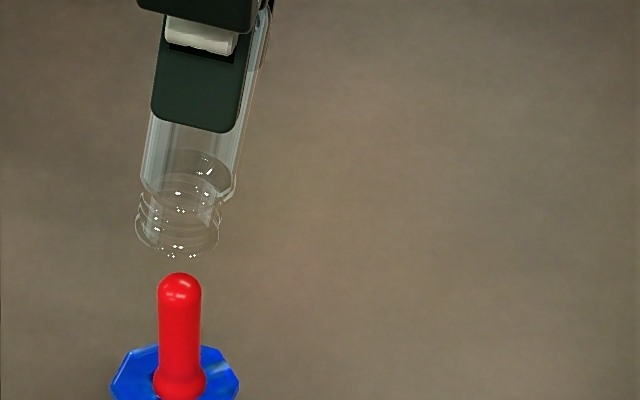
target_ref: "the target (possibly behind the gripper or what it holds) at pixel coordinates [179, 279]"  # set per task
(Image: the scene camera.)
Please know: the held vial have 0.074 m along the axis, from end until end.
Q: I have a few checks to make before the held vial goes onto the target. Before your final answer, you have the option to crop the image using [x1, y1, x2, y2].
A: [70, 140, 330, 400]
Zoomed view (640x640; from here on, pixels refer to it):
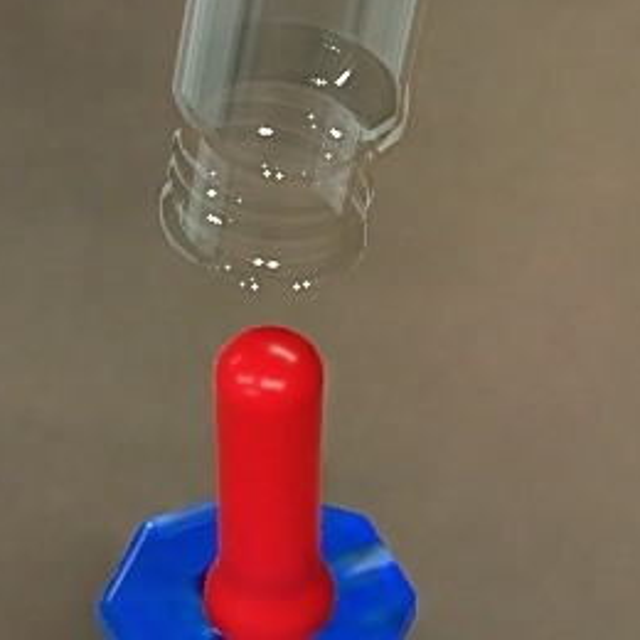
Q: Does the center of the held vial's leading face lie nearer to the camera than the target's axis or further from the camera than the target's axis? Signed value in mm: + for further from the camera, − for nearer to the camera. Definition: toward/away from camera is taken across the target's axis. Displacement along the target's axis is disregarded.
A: -7.4
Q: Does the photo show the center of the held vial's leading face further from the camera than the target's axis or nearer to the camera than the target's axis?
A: nearer
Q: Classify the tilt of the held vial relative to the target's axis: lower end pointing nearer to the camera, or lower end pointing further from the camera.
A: nearer
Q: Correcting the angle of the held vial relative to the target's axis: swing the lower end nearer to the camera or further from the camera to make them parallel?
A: further
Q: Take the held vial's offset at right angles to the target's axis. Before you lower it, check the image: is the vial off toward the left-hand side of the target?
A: Yes
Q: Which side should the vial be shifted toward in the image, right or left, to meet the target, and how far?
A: Right, 0.8 mm
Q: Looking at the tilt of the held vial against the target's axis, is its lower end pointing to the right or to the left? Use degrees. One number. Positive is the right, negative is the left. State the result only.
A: -9
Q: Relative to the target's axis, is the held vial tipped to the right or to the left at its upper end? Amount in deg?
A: right, 9 deg
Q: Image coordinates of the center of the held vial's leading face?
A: [261, 231]
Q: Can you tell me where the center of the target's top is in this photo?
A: [268, 344]
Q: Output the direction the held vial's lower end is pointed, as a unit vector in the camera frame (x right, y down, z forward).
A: [-0.19, 0.79, 0.58]
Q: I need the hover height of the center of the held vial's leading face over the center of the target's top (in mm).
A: 24.6 mm
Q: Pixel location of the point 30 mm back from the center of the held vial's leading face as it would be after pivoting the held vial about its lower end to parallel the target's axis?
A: [260, 24]
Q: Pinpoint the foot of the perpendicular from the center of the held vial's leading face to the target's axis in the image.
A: [268, 186]
